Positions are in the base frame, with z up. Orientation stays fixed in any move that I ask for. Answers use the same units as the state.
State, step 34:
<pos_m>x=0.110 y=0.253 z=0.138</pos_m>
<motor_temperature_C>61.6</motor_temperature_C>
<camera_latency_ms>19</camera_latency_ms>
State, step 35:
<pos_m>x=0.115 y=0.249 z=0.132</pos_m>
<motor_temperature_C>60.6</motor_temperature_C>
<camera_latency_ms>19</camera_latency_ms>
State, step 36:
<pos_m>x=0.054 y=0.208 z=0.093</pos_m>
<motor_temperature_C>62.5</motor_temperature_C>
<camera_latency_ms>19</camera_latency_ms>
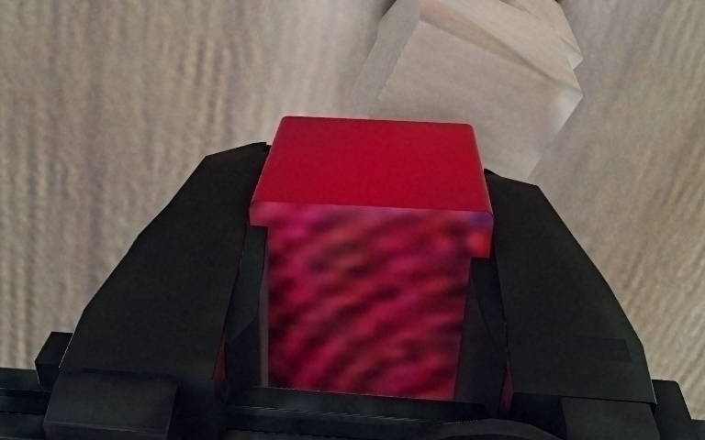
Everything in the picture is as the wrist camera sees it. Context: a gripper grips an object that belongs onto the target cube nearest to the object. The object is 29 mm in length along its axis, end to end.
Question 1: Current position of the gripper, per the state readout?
x=0.054 y=0.208 z=0.093
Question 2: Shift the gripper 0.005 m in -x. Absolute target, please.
x=0.049 y=0.208 z=0.093
